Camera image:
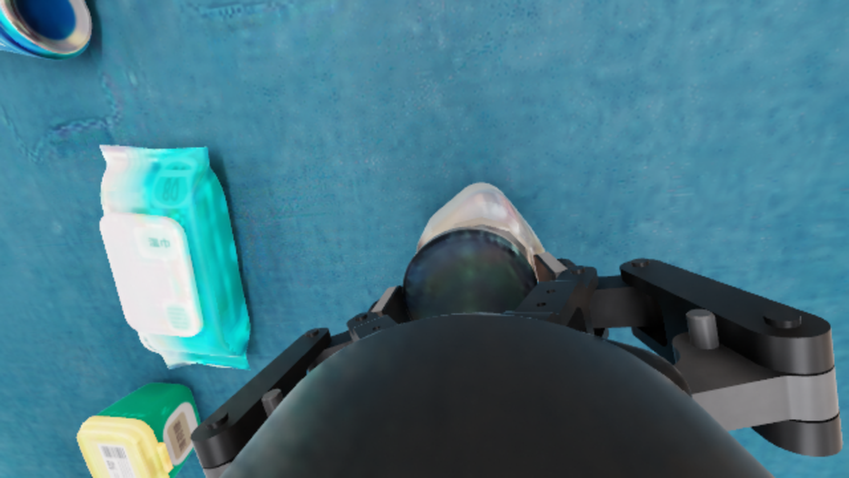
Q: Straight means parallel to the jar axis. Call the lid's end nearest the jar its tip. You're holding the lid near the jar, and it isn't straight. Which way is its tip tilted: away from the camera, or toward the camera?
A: away

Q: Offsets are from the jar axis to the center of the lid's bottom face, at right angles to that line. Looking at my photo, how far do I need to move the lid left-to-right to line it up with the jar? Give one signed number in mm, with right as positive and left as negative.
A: +6.6 mm

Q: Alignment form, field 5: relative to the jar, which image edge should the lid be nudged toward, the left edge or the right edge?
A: Right edge
